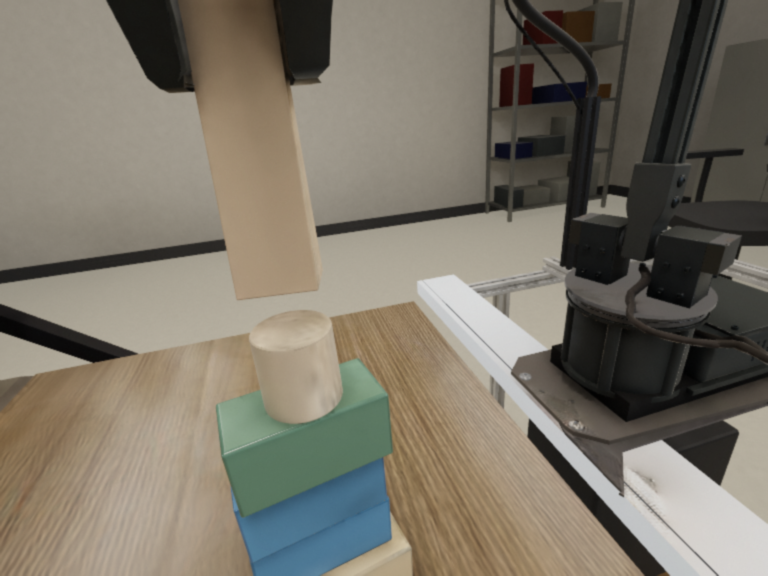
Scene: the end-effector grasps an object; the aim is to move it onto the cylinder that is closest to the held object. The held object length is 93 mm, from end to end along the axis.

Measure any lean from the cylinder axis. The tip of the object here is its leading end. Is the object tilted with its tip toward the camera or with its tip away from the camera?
It's tilted 6° with its tip toward the camera.

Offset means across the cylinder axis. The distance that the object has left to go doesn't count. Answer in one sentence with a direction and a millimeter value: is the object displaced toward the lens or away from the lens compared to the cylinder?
It is displaced 6.6 mm away from the lens.

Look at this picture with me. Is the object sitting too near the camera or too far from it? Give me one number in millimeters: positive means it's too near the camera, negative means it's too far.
-6.6 mm
